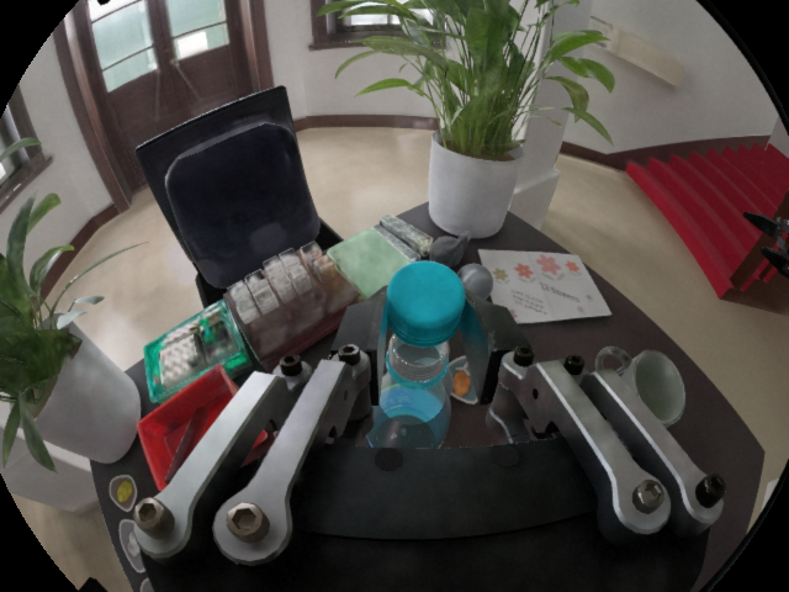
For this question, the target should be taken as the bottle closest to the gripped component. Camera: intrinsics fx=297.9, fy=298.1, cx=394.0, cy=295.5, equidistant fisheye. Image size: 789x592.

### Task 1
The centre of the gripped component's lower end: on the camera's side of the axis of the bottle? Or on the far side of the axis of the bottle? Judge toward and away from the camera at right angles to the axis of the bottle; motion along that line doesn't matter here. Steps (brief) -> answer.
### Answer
Bottom at [423, 311], bottle at [420, 343]
Gap along the axis ≈ 7.4 mm
Pushed straight on, it lands at [422, 321]
Its miss has a component of 21.7 px away from the camera
Scale that way ≈ 1.96 px/mm
Offset = 21.7 / 1.96 = 11.1 mm
Answer: far side

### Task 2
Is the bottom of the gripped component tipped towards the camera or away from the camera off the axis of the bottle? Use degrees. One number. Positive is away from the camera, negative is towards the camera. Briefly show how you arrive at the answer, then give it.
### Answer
If it were straight, the gripped component would be seen about 36° from end-on
It's seen about 27° from end-on
Its back end leans 36 - 27 = 9° towards the camera, so its bottom points away from the camera
Answer: 9

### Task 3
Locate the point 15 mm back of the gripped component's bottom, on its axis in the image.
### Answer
[426, 293]

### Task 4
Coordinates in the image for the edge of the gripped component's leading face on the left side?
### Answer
[386, 306]

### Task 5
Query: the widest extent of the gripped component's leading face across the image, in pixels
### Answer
76 px

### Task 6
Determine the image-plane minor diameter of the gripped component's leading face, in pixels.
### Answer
67 px

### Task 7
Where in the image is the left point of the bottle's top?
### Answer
[391, 338]

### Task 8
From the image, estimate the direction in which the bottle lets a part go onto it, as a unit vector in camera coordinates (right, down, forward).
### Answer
[-0.01, 0.63, 0.78]

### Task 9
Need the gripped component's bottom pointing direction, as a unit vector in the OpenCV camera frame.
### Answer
[0.02, 0.50, 0.86]
